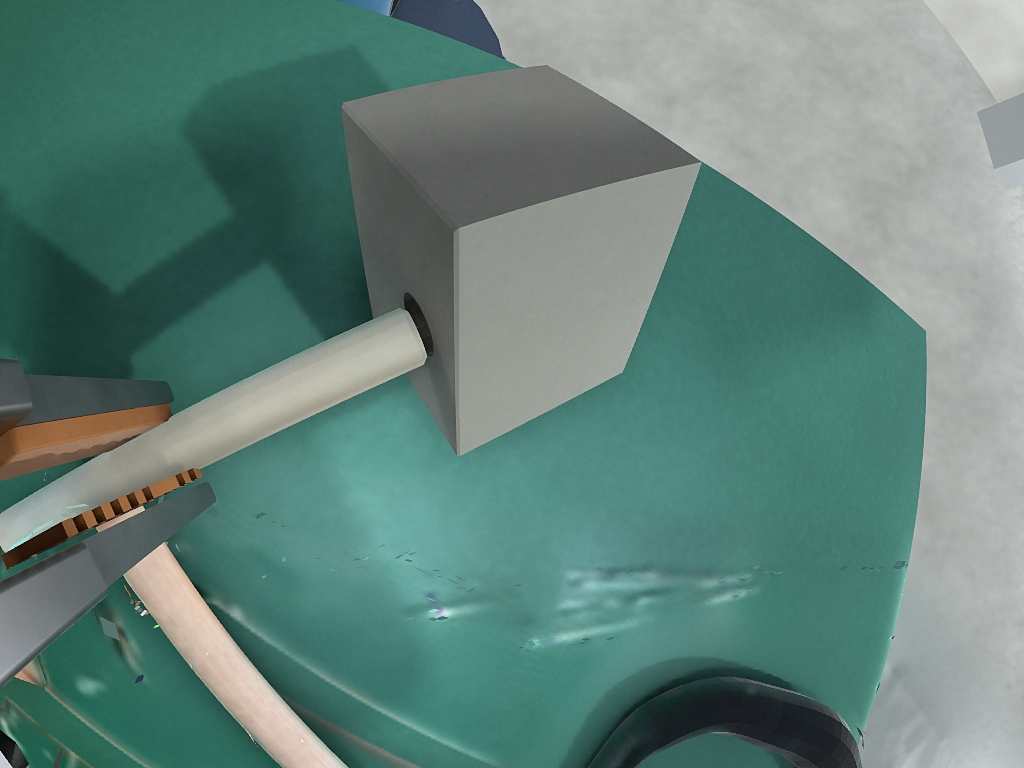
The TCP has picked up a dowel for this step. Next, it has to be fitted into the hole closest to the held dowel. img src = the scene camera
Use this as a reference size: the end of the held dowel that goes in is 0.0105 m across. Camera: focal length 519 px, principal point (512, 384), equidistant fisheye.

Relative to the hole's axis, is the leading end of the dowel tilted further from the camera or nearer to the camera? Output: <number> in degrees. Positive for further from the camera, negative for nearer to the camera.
-9
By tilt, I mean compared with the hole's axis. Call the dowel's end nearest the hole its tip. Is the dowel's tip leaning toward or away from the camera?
It's leaning toward the camera.
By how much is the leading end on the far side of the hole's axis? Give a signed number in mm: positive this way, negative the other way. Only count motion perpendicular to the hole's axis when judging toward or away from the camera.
-3
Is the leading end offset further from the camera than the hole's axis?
no
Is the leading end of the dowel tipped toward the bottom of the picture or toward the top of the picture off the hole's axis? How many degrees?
1 degree up
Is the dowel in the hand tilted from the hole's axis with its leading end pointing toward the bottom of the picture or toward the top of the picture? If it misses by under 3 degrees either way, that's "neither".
neither
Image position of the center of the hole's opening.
(418, 324)
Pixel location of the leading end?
(416, 333)
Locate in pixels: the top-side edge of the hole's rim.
(406, 294)
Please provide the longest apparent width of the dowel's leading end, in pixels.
62
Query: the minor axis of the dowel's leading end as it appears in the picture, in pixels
5
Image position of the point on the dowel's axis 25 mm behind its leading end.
(285, 393)
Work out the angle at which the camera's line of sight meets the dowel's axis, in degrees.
85
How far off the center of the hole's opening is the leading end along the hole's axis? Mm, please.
2 mm
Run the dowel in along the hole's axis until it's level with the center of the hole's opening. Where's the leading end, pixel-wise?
(424, 330)
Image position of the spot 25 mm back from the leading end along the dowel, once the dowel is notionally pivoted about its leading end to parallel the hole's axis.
(281, 392)
